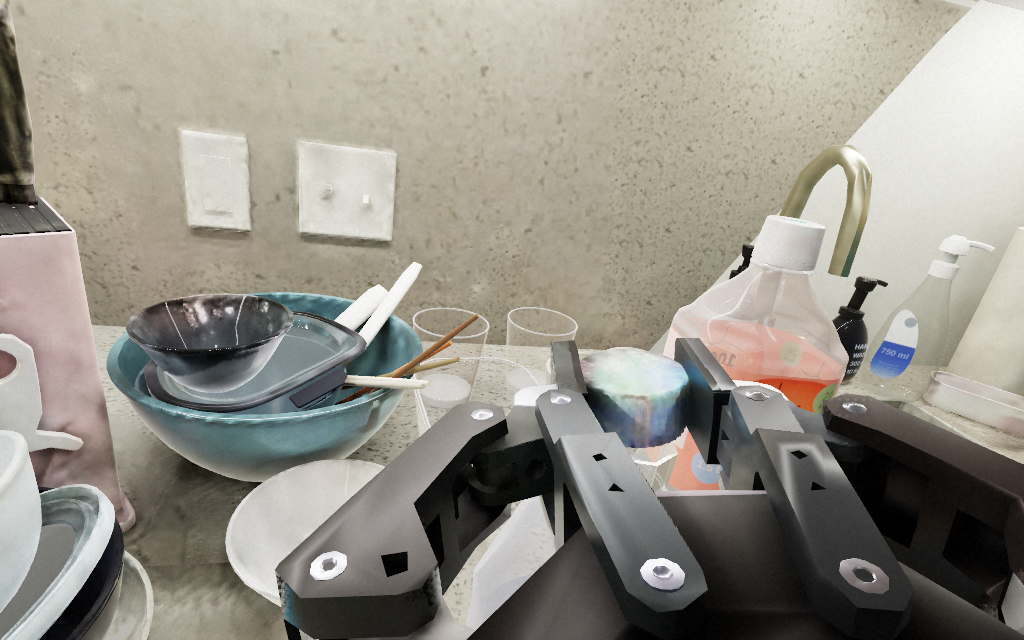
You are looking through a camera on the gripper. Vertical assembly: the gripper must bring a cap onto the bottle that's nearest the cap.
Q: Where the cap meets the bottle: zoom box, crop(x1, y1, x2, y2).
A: crop(550, 330, 720, 500)
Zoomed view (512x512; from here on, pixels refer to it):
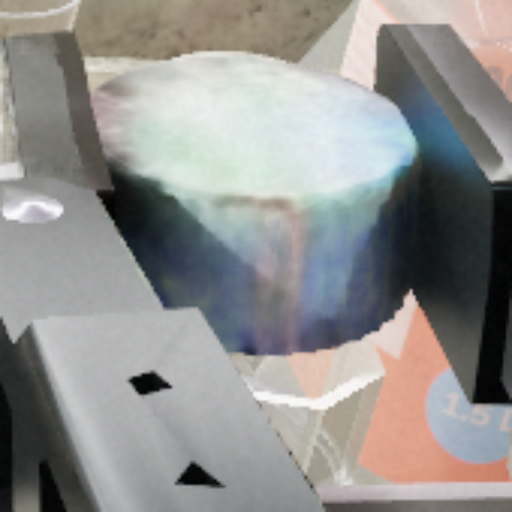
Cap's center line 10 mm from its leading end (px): [241, 175]
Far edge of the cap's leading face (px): [256, 187]
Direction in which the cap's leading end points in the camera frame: [0.02, 0.94, 0.35]
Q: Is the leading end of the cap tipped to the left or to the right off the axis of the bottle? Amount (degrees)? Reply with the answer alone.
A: 10° right
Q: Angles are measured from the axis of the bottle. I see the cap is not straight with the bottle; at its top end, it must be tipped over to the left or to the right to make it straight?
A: It must be tipped to the right.
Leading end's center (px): [235, 263]
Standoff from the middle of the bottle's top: 5.3 mm
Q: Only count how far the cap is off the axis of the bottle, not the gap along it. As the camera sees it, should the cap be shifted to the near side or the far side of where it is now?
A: the near side
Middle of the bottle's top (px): [245, 321]
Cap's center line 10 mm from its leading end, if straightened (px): [258, 177]
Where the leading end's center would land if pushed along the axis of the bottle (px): [224, 307]
